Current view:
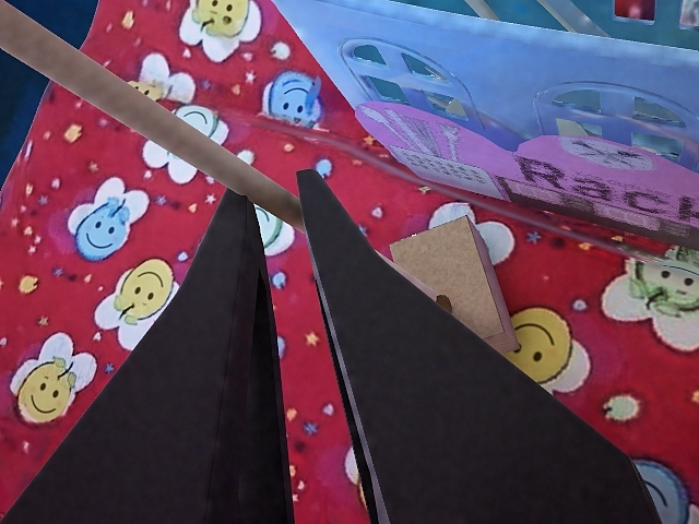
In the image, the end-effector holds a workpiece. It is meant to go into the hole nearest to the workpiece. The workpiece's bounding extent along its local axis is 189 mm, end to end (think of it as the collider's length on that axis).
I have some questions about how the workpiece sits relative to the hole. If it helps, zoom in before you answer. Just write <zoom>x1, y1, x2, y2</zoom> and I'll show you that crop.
<zoom>390, 260, 500, 370</zoom>
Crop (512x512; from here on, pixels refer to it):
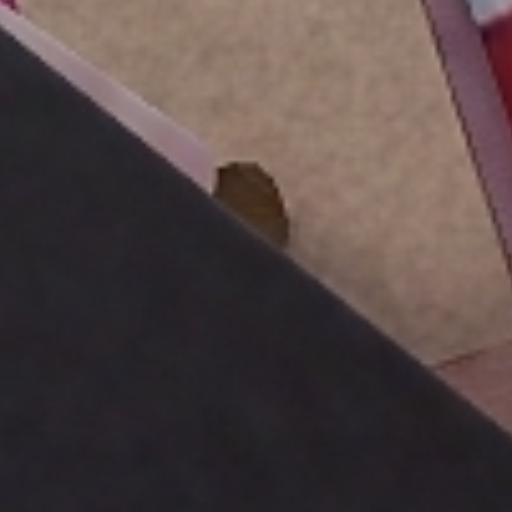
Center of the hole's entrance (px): x=228, y=223
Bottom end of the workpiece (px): x=179, y=176
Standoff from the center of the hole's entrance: 24.0 mm
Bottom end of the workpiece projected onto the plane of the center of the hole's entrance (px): x=276, y=260
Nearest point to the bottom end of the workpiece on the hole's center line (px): x=127, y=136
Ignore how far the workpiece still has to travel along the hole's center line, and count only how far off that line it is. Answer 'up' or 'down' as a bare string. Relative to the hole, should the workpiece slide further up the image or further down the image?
up
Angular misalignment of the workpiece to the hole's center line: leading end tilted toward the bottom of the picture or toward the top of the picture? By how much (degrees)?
Hard to tell from this view: somewhere between 18° up and 32° down. A closer look or another angle would help.
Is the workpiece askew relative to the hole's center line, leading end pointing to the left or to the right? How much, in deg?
Can't tell exactly from this view: somewhere between 19° left and 30° right. I'd look again from closer, or from another side.
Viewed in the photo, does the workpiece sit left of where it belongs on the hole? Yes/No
No
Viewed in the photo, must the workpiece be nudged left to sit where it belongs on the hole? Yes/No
Yes
